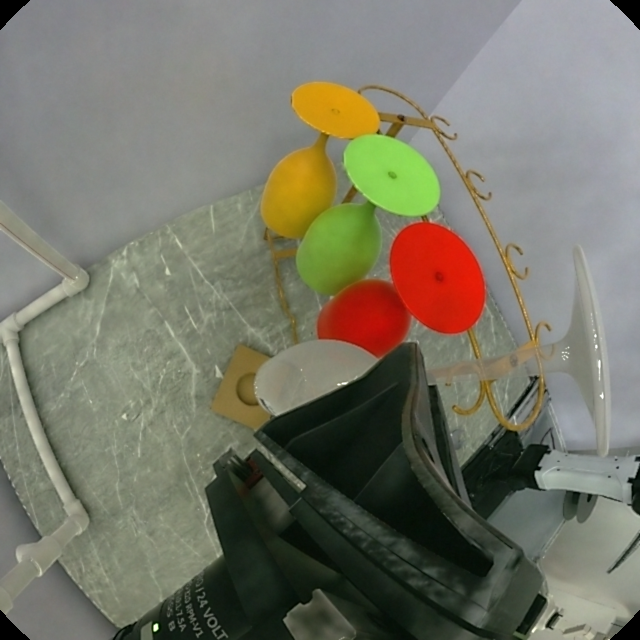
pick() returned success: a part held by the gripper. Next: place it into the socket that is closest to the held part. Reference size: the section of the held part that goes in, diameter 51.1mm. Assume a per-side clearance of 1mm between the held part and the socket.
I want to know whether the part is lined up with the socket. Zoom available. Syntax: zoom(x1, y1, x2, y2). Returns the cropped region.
zoom(40, 190, 420, 570)
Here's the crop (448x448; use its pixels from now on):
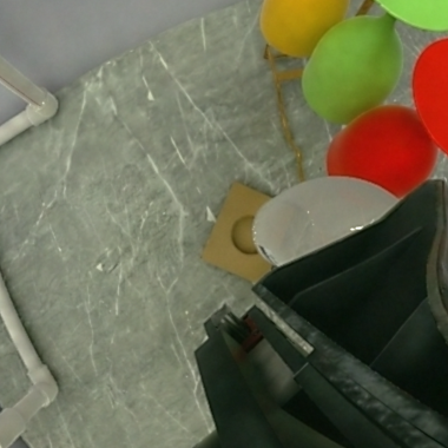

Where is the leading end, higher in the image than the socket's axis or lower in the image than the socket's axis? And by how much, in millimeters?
Higher, 2.0 mm

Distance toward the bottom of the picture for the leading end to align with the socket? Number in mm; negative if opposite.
2.0

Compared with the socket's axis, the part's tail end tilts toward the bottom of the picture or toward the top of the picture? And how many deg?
Up, 1 deg

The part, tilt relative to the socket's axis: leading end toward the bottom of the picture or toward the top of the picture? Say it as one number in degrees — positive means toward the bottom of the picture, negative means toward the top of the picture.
1
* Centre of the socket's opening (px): [250, 234]
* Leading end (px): [284, 231]
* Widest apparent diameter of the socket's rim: 41 px
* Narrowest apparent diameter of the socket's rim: 40 px
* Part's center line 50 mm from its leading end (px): [323, 229]
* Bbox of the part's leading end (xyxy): [251, 196, 314, 266]
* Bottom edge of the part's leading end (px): [284, 266]
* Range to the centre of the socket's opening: 46.1 cm
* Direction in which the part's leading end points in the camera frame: [-0.56, 0.22, 0.80]
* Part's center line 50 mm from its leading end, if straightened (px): [296, 230]
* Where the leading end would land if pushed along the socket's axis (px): [261, 233]
